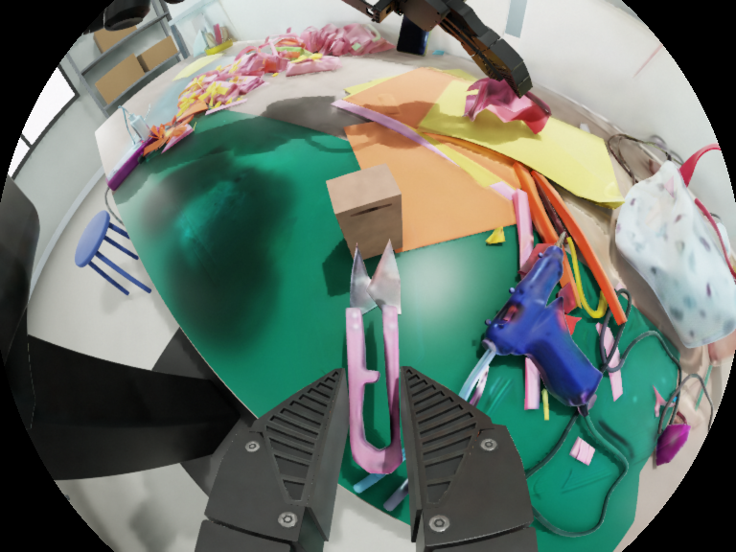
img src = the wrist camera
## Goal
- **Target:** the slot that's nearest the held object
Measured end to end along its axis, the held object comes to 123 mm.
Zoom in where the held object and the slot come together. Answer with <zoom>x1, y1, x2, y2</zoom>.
<zoom>270, 150, 550, 430</zoom>
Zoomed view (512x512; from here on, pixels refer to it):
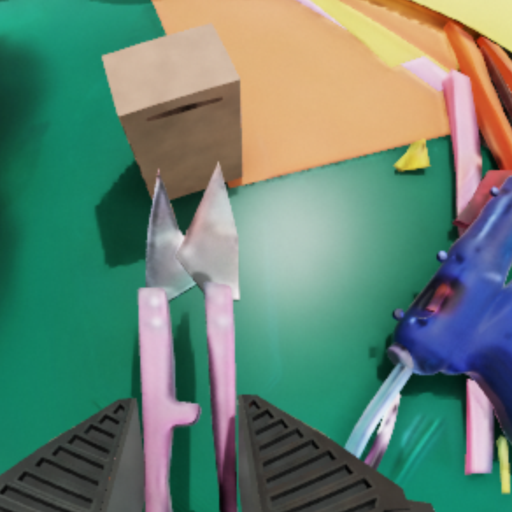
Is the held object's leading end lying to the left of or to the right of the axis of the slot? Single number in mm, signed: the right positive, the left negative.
-5.6
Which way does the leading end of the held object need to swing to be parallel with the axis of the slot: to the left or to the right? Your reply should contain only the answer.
left
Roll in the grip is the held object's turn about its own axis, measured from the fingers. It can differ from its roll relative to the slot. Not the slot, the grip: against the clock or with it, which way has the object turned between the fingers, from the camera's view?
against
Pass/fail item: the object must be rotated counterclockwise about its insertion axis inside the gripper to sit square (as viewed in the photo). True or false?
False
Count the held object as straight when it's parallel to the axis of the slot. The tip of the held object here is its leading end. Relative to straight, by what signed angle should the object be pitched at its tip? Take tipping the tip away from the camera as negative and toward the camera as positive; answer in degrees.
+8°
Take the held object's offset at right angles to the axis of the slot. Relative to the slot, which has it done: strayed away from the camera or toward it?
toward
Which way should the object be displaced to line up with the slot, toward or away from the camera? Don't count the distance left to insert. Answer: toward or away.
away
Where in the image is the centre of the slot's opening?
(184, 108)
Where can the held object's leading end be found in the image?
(188, 165)
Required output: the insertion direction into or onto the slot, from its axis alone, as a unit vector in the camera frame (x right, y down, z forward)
[-0.28, -0.87, 0.41]
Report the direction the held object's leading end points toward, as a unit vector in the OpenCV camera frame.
[-0.02, -0.87, 0.50]
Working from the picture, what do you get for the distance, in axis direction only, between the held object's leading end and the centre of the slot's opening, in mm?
24.4 mm
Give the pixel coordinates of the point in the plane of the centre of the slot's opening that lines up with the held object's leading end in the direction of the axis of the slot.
(168, 109)
